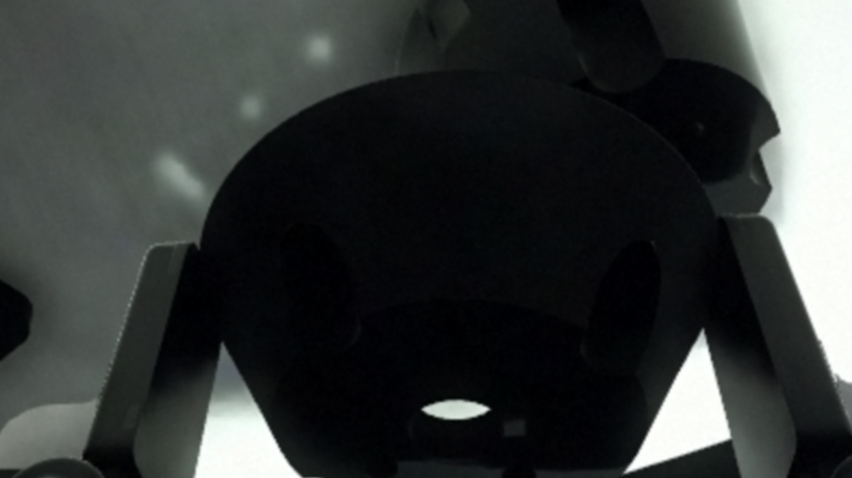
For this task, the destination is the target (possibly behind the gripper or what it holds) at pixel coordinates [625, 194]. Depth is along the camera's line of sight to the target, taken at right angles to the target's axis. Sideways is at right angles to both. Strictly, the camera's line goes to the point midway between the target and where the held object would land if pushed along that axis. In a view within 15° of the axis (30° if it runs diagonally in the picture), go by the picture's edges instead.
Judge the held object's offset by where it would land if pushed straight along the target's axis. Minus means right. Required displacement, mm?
-28.7 mm

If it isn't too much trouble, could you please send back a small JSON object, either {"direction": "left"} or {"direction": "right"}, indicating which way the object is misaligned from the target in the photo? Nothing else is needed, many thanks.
{"direction": "left"}

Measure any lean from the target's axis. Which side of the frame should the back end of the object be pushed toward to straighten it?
Right

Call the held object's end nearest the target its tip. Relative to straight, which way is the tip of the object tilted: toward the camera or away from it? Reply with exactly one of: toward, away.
away

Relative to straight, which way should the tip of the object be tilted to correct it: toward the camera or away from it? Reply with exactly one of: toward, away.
toward

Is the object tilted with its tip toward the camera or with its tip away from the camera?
It's tilted 3.9° with its tip away from the camera.
